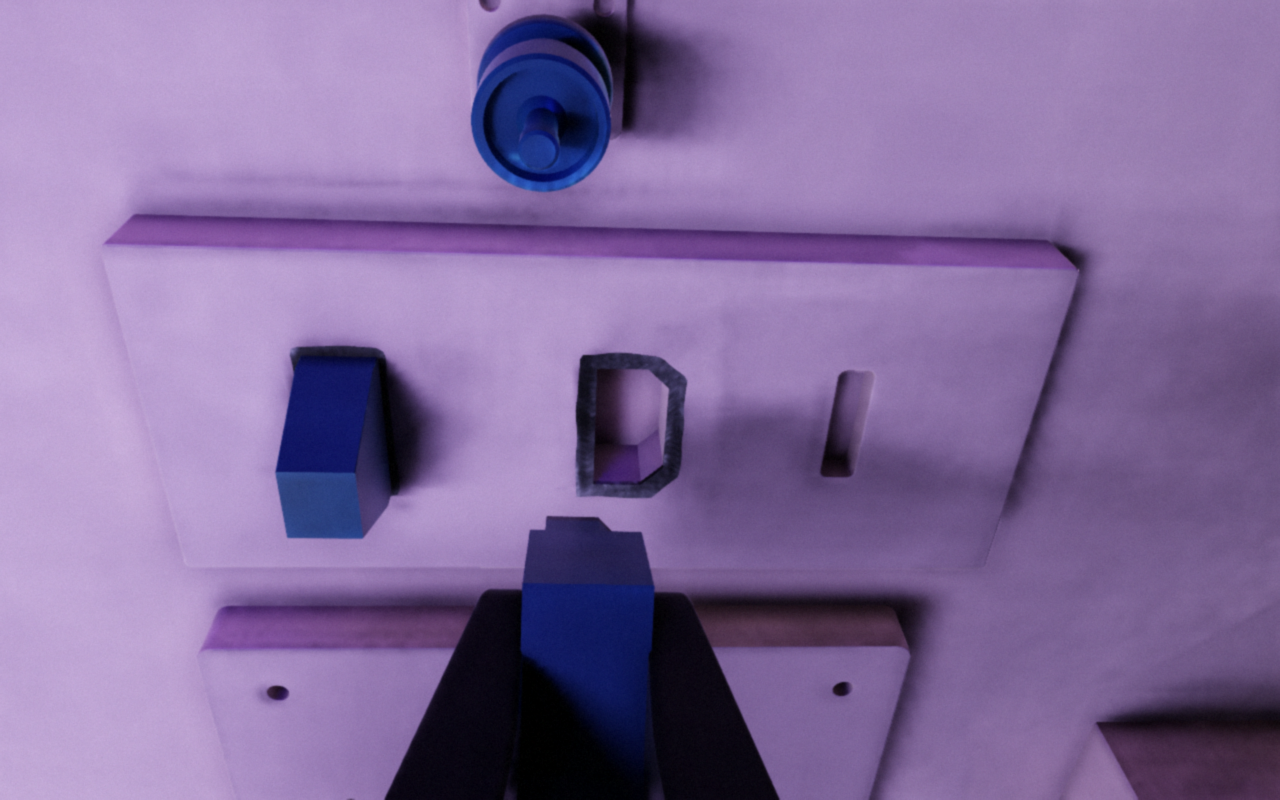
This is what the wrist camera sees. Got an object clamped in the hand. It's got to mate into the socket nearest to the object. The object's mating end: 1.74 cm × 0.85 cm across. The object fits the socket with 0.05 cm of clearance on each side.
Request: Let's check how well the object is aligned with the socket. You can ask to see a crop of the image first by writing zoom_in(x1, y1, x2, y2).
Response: zoom_in(280, 20, 1060, 800)
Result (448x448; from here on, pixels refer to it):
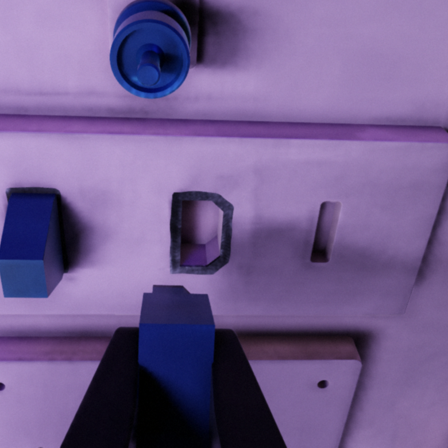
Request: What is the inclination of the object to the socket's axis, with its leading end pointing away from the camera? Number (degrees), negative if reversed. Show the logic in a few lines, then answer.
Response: If it were straight, the object would be seen about 44° from end-on
It's seen about 21° from end-on
Its back end leans 44 - 21 = 23° towards the camera, so its leading end points away from the camera
Final answer: 23
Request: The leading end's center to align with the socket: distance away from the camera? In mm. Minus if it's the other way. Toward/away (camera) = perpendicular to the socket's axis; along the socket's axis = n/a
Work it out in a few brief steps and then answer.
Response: Leading end at [173, 327], socket at [201, 235]
Gap along the axis ≈ 24.2 mm
Pushed straight in, it lands at [172, 255]
Its miss has a component of 18.8 px away from the camera
Scale that way ≈ 3.51 px/mm
Offset = 18.8 / 3.51 = 5.4 mm
Final answer: -5.4
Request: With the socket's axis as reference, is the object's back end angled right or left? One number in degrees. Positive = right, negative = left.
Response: 1
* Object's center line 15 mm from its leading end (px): [174, 359]
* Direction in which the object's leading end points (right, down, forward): [-0.07, -0.17, 0.98]
